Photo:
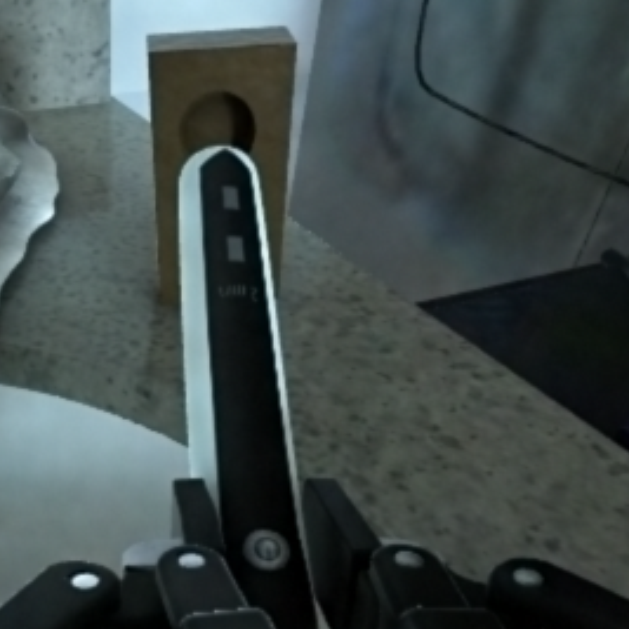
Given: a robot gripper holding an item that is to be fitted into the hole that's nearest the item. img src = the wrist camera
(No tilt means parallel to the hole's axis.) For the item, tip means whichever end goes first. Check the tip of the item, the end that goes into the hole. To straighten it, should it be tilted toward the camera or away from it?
Away from it

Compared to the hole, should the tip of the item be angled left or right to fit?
Left.

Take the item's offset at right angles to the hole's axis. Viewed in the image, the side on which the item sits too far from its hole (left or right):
Left

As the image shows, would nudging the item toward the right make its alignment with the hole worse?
No

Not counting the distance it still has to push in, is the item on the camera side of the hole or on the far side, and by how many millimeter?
On the camera side, 6.1 mm.
